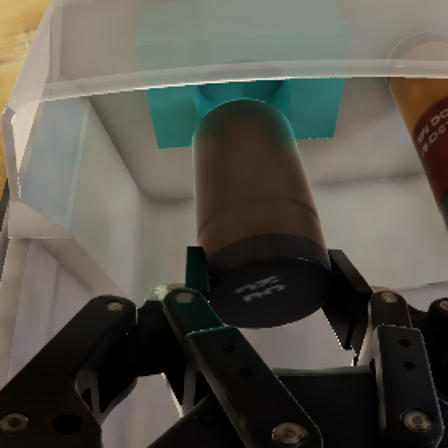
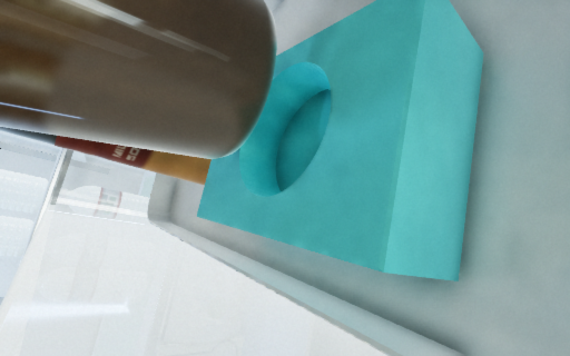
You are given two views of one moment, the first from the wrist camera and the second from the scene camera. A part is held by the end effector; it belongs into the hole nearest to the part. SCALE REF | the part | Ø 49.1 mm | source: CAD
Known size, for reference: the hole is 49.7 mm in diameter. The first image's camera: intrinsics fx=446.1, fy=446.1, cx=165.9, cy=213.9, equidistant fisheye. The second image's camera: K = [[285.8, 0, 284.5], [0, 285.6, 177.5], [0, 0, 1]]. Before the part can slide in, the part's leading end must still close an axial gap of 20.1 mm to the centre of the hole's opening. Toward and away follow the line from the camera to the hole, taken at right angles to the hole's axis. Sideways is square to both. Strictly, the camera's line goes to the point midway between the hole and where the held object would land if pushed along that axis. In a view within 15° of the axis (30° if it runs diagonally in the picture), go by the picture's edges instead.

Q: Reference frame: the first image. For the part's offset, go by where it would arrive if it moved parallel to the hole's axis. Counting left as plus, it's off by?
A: 3.4 mm
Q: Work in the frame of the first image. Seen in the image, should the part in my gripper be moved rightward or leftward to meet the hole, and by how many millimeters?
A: Rightward, 3.4 mm
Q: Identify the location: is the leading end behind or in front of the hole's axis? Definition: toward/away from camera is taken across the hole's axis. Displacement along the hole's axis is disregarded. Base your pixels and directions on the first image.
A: Behind
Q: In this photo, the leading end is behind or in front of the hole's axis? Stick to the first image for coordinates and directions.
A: Behind
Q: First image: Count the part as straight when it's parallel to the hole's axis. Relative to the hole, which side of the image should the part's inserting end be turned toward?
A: Right
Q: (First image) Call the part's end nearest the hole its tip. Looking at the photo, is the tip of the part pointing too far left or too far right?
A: It's pointing too far left.
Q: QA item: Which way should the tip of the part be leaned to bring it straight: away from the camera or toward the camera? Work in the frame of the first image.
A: The tip should be leaned 9° toward the camera.
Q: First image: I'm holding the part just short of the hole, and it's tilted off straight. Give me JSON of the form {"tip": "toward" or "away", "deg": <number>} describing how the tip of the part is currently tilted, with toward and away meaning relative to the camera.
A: {"tip": "away", "deg": 9}
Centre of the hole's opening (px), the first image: (243, 98)
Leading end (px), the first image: (241, 136)
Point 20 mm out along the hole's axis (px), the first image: (247, 126)
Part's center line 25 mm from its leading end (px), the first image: (247, 170)
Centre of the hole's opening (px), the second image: (277, 128)
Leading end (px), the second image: (237, 83)
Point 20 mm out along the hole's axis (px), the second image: (228, 105)
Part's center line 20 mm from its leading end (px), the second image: (171, 60)
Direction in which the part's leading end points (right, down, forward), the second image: [0.80, 0.11, 0.59]
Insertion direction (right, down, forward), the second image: [0.76, 0.26, 0.60]
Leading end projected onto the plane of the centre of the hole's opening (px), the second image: (286, 109)
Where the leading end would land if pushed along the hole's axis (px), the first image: (237, 108)
